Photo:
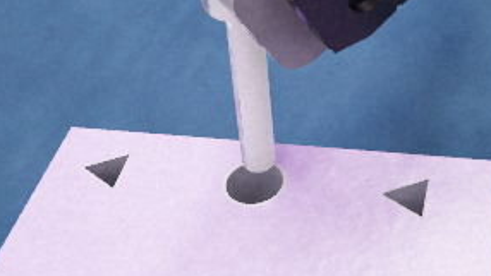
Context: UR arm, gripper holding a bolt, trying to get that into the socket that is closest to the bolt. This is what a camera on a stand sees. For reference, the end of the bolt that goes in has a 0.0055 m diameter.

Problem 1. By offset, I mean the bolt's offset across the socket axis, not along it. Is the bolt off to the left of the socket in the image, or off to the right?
It's off to the right.

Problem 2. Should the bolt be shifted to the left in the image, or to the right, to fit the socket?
It should be shifted to the left.

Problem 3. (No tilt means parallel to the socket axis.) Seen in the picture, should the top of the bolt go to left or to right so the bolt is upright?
left

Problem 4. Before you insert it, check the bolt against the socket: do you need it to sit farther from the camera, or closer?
Closer

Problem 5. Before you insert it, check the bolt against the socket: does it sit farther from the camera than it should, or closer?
Farther

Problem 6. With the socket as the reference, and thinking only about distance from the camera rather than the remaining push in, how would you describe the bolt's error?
Further from the camera than the target

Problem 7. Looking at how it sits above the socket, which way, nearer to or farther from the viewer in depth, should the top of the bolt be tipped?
Away from the viewer
